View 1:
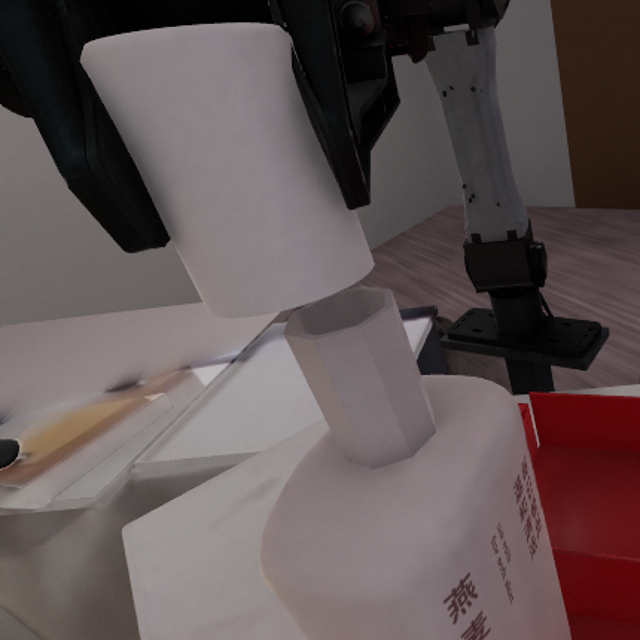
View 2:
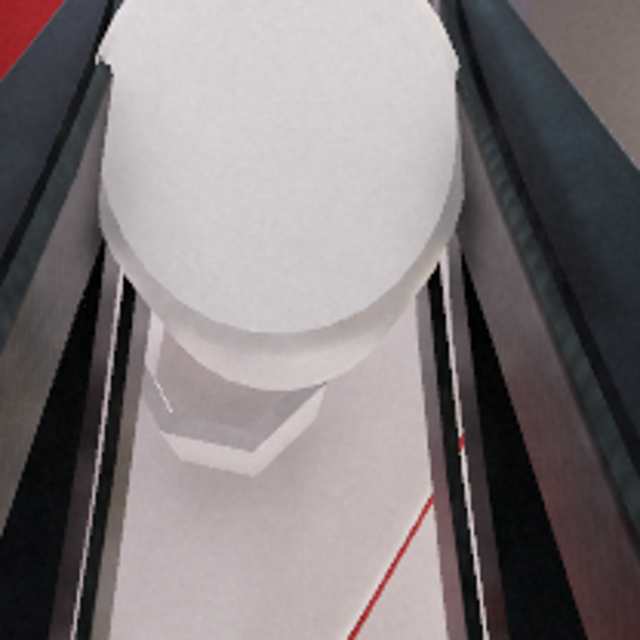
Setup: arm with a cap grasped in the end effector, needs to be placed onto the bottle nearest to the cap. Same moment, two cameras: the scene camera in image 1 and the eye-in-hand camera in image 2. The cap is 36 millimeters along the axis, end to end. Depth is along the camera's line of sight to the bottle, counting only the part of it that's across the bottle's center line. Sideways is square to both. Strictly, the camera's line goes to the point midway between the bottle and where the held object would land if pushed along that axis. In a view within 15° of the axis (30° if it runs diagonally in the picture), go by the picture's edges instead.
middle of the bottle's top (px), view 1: (340, 310)
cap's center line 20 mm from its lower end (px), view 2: (277, 157)
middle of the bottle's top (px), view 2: (227, 302)
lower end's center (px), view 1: (295, 282)

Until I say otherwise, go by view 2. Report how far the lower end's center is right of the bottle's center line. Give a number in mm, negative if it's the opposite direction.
4.6

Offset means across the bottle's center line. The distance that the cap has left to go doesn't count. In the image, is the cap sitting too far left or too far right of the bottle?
Right
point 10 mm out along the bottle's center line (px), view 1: (320, 262)
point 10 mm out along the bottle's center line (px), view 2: (224, 282)
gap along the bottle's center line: 9.7 mm

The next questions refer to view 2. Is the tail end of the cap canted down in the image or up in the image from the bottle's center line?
down

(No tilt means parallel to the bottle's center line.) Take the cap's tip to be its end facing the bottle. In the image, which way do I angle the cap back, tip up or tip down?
Tip down
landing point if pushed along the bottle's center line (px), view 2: (277, 226)
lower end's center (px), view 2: (277, 201)
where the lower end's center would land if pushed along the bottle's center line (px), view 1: (317, 331)

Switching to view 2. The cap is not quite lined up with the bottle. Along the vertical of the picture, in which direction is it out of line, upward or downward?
Upward
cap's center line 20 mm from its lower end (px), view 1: (243, 160)
